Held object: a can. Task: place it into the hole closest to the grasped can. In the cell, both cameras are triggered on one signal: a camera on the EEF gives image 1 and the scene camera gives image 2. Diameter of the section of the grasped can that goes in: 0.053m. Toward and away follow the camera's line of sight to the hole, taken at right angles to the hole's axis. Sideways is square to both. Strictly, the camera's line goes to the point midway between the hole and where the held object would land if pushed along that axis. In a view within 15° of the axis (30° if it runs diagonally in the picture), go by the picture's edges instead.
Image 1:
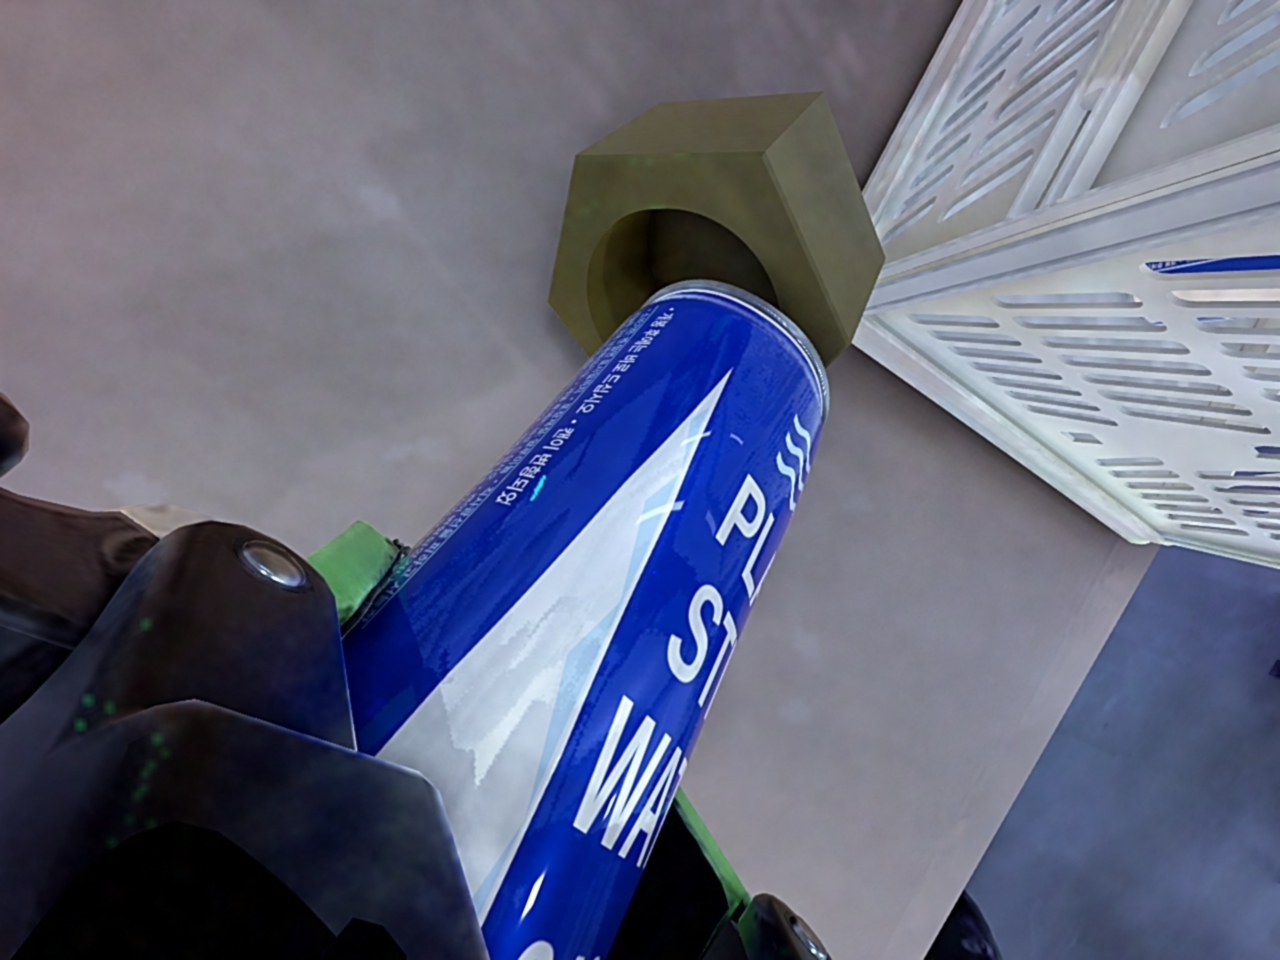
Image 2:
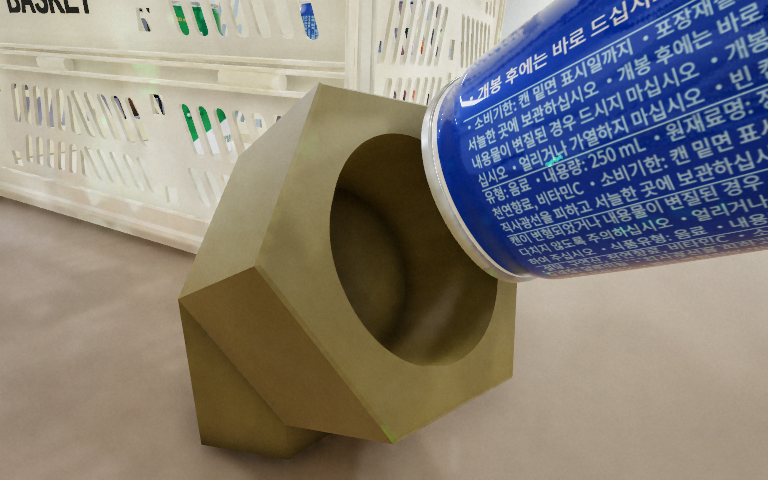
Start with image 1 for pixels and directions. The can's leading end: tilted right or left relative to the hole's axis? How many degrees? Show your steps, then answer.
Leading end at [720, 383]
50 mm back along its center line: [614, 543]
If it were straight, that would be at [618, 546]
The difference has a component of 4.5 px left
At about 5.46 px/mm, that's 4.5 / 5.46 = 0.8 mm
Its rear end leans asin(0.8 / 50) = 1° that way, so its leading end points right
=> 1° right
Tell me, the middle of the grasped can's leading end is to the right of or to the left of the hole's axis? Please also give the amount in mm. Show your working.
Leading end at [720, 383], hole at [676, 320]
Gap along the axis ≈ 13.7 mm
Pushed straight in, it lands at [740, 351]
Its miss has a component of 69.6 px right
Scale that way ≈ 3.89 px/mm
Offset = 69.6 / 3.89 = 17.9 mm
=> 17.9 mm right
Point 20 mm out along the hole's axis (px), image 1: [641, 364]
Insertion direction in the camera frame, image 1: [0.46, -0.70, 0.54]
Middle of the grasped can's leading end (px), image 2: [497, 177]
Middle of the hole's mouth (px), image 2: [427, 244]
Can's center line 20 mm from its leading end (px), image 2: [580, 145]
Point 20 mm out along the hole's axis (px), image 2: [500, 222]
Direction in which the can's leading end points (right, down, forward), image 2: [-0.64, 0.22, 0.73]
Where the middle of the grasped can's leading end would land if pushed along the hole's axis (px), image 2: [452, 195]
